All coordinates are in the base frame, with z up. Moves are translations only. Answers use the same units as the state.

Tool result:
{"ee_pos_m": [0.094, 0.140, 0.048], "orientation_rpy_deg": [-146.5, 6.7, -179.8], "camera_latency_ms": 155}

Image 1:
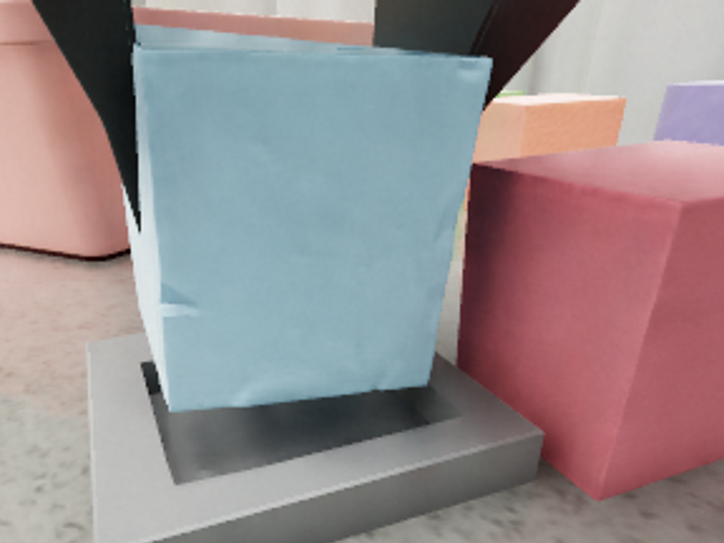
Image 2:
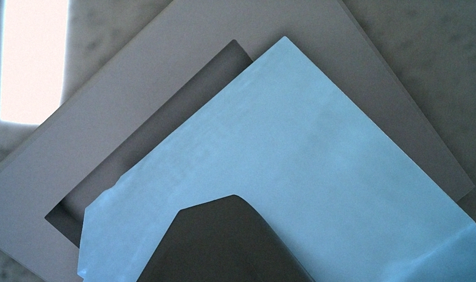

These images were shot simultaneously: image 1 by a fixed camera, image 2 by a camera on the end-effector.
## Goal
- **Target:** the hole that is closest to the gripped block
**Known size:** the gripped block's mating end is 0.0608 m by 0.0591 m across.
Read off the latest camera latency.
155 ms
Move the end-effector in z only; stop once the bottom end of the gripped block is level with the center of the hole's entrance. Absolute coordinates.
[0.094, 0.140, 0.041]
